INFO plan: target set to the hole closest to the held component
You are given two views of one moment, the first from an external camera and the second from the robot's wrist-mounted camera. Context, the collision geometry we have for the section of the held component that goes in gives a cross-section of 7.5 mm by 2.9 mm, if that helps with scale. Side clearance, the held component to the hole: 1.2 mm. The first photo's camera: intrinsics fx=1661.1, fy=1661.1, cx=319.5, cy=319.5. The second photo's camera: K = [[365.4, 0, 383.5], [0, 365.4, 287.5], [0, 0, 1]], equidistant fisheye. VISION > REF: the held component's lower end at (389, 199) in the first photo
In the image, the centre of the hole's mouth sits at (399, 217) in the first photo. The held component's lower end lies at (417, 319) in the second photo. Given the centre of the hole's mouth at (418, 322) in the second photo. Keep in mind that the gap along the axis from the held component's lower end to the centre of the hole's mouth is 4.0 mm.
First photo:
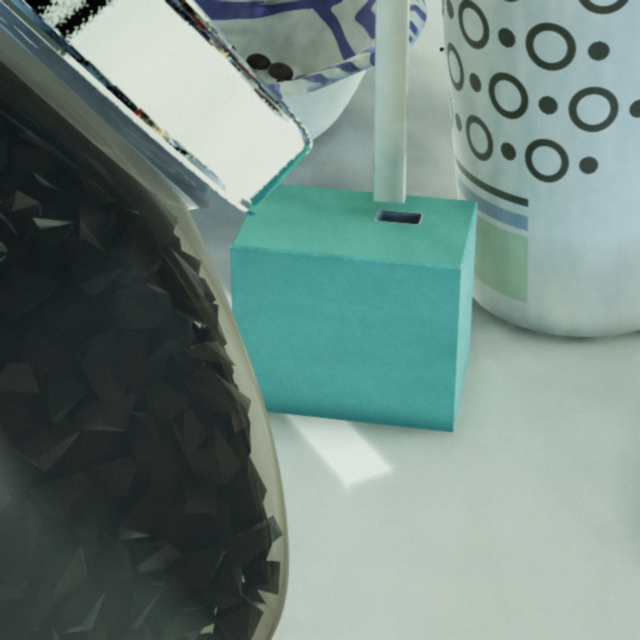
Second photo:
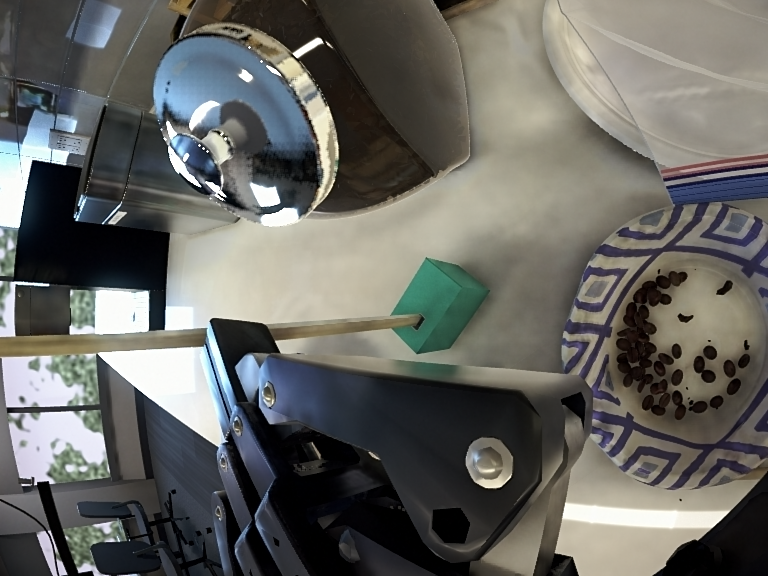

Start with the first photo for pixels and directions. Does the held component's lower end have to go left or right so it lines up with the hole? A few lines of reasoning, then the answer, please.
Leading end at (389, 199), hole at (399, 217)
Gap along the axis ≈ 4.0 mm
Pushed straight in, it lands at (388, 215)
Its miss has a component of 10.2 px left
Scale that way ≈ 4.32 px/mm
Offset = 10.2 / 4.32 = 2.4 mm
Final answer: Right

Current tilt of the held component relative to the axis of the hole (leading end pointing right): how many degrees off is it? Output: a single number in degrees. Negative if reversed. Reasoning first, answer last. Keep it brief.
Leading end at (389, 199)
30 mm back along its center line: (392, 75)
If it were straight, that would be at (391, 79)
The difference has a component of 0.4 px right
At about 4.51 px/mm, that's 0.4 / 4.51 = 0.1 mm
Its back end leans asin(0.1 / 30) = 0° that way
Final answer: 0

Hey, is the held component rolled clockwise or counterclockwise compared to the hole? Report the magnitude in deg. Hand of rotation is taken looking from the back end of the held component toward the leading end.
1 degree counterclockwise

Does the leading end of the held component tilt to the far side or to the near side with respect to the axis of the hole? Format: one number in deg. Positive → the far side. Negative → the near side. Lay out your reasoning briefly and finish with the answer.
If it were straight, the held component would be seen about 62° from end-on
It's seen about 67° from end-on
Its back end leans 67 - 62 = 5° to the far side, so its leading end points to the near side
Final answer: -5
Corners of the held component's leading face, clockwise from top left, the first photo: (374, 196), (405, 198), (403, 203), (372, 201)
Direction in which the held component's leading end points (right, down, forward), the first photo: [0.00, 0.89, 0.46]
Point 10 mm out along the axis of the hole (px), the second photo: (409, 322)
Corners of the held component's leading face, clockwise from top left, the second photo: (418, 313), (421, 316), (415, 325), (412, 322)
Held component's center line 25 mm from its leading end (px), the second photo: (394, 322)
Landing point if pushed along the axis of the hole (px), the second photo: (420, 319)

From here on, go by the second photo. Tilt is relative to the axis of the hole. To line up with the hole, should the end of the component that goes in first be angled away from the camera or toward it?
toward

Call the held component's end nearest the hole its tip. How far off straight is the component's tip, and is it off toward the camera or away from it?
3°, away from the camera
